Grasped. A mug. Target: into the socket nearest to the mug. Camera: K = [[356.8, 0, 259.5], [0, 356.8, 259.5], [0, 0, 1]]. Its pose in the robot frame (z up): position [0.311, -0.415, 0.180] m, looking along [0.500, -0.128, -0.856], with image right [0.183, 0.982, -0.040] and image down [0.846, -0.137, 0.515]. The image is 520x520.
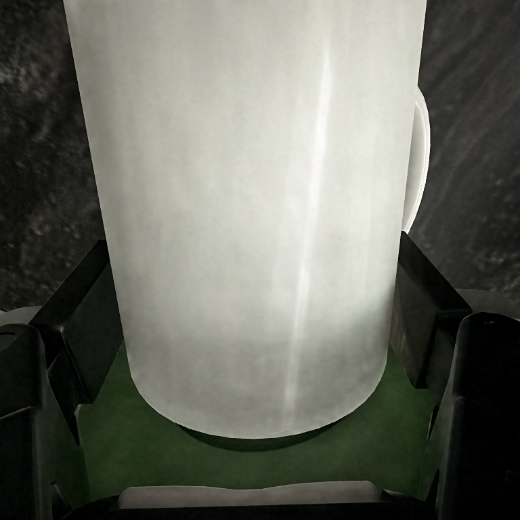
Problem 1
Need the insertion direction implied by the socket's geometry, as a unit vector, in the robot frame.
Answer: [1.00, 0.00, 0.00]
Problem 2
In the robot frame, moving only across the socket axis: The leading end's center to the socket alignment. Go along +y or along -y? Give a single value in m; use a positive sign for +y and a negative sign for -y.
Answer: -0.0006
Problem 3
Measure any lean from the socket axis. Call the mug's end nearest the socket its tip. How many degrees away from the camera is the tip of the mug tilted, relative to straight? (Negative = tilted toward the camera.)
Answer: -9°
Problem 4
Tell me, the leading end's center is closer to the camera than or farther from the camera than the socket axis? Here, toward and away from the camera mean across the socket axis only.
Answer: closer
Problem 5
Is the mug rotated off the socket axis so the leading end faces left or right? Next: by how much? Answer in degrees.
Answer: 11° left
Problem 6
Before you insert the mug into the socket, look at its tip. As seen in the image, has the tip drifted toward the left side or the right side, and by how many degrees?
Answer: The left side, 11 degrees
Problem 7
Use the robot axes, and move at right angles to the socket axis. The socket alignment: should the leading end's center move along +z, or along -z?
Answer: -z
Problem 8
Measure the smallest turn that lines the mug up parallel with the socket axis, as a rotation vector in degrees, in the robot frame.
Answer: [0, 11, 8]
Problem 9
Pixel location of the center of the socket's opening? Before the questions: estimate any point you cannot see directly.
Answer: x=264, y=347
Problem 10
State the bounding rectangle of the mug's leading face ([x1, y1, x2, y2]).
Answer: [136, 296, 381, 444]
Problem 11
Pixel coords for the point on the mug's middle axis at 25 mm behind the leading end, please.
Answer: x=255, y=267
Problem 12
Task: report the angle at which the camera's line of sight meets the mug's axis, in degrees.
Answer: 56
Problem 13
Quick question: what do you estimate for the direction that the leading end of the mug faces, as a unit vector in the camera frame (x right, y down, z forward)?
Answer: [0.03, 0.94, 0.34]
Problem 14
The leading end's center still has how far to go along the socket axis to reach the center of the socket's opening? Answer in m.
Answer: 0.0117 m
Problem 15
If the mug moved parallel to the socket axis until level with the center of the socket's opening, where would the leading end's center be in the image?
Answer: x=265, y=375
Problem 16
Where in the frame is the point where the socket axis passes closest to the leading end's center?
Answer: x=257, y=321
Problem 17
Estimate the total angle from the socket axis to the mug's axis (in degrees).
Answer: 14
